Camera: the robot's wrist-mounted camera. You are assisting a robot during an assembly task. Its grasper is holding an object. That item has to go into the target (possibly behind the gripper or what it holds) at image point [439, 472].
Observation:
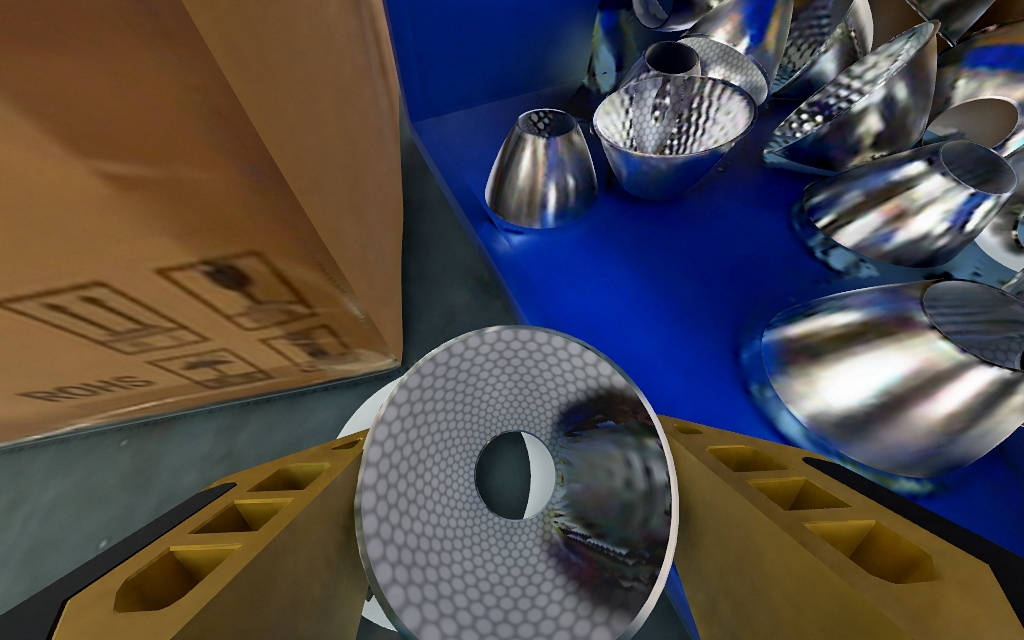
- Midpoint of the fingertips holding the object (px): (515,433)
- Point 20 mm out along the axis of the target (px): (426,464)
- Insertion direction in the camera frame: [0.00, 0.54, 0.84]
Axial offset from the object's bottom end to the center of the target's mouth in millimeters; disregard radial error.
Can't tell exactly from nearly end-on: about 2 to 17 mm. A look from the side would help.
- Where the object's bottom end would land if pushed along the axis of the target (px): (515,474)
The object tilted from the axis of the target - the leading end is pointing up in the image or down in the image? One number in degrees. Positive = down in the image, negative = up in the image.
-5
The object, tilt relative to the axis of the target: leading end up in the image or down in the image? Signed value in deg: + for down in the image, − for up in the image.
-5
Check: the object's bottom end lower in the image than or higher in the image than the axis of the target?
Lower
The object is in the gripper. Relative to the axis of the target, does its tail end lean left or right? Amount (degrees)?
0°
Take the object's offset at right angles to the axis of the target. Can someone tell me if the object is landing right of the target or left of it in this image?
It's landing right of it.
